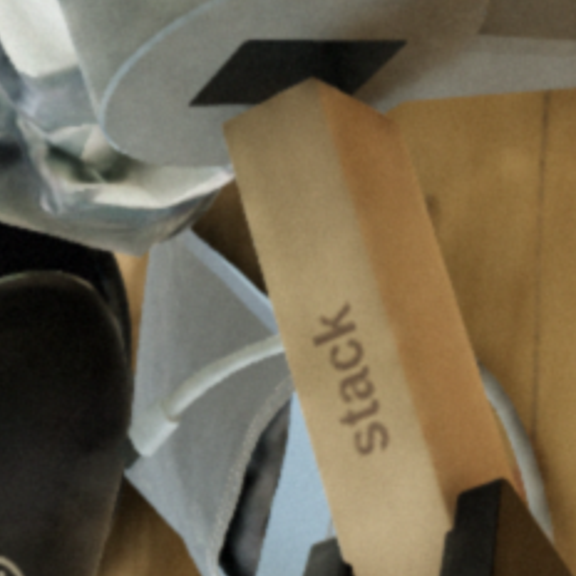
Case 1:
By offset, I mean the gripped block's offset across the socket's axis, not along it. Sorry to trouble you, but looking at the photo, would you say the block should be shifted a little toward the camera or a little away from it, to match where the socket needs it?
toward
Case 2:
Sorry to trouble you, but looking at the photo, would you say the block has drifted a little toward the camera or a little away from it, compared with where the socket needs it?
away
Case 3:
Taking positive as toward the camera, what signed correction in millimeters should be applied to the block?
+9 mm
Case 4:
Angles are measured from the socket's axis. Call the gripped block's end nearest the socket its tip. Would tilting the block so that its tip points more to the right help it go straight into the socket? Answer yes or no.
no
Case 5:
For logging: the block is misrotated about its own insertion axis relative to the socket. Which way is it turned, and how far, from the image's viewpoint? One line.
clockwise 27 degrees
